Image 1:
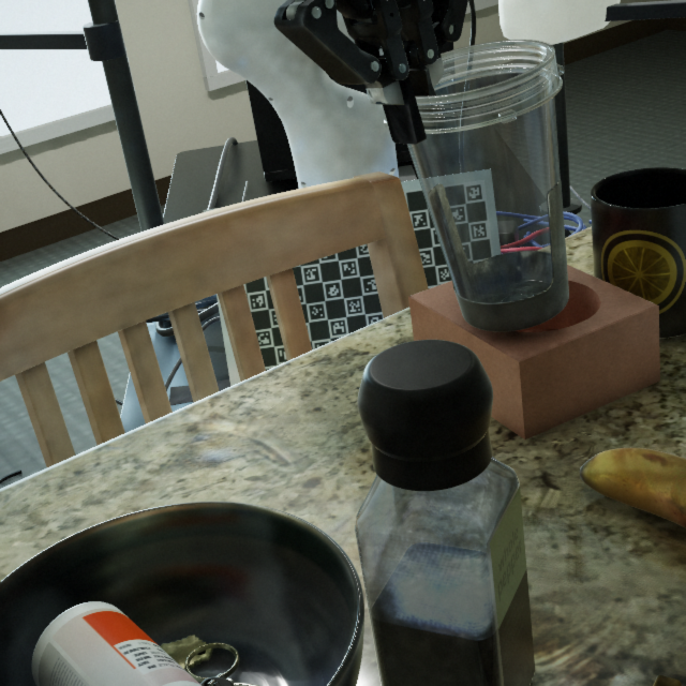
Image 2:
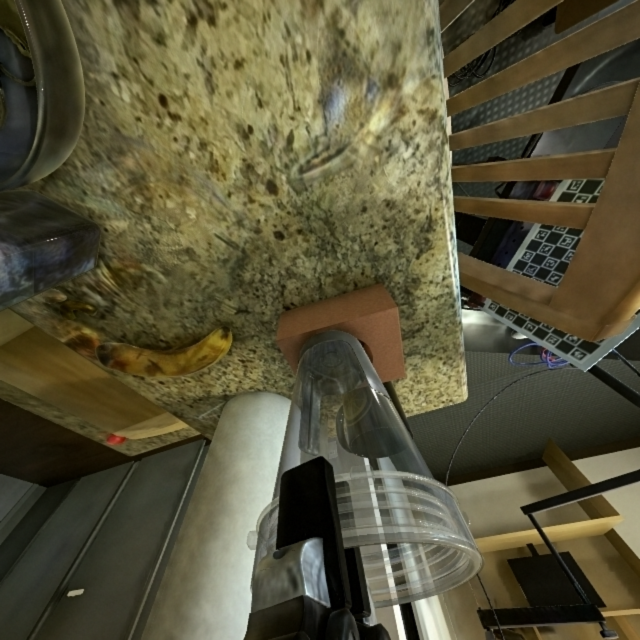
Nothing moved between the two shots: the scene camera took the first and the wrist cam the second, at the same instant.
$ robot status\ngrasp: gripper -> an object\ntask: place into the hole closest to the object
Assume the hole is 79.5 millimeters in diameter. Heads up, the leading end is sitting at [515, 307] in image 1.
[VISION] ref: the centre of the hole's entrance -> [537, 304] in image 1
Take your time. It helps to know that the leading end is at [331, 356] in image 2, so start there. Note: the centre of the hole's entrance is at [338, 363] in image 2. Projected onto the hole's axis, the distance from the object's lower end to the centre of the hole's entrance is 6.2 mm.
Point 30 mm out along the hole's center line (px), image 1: [534, 262]
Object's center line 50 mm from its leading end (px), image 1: [502, 236]
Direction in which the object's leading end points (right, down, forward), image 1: [0.24, 0.86, 0.45]
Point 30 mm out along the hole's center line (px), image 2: [342, 384]
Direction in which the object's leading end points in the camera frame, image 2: [-0.05, -0.48, 0.88]
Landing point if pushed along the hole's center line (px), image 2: [330, 352]
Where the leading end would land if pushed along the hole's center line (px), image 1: [516, 315]

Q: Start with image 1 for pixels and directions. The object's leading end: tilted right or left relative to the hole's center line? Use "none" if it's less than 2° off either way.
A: Right

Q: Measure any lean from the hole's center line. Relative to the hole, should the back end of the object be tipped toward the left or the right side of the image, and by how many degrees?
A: Toward the right side, 5.8 degrees

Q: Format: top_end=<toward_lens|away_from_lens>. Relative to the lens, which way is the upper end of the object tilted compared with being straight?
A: top_end=toward_lens

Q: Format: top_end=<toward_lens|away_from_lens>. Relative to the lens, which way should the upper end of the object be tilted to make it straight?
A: top_end=away_from_lens

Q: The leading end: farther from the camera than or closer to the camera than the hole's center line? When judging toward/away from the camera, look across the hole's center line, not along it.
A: Closer

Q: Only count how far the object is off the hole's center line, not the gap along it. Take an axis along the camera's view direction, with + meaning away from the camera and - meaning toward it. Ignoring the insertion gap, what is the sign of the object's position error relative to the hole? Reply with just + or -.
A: -

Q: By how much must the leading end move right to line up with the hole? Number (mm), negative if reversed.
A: 14.1

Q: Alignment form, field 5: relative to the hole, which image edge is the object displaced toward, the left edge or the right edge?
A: Left edge

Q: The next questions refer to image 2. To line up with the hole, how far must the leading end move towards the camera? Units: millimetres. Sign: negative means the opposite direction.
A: -19.0

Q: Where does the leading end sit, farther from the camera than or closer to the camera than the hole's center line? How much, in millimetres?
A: Closer, 19.0 mm

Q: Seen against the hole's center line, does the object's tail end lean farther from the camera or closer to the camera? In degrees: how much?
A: Closer, 5.9°

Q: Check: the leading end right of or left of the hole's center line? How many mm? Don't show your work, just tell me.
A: Left, 6.9 mm
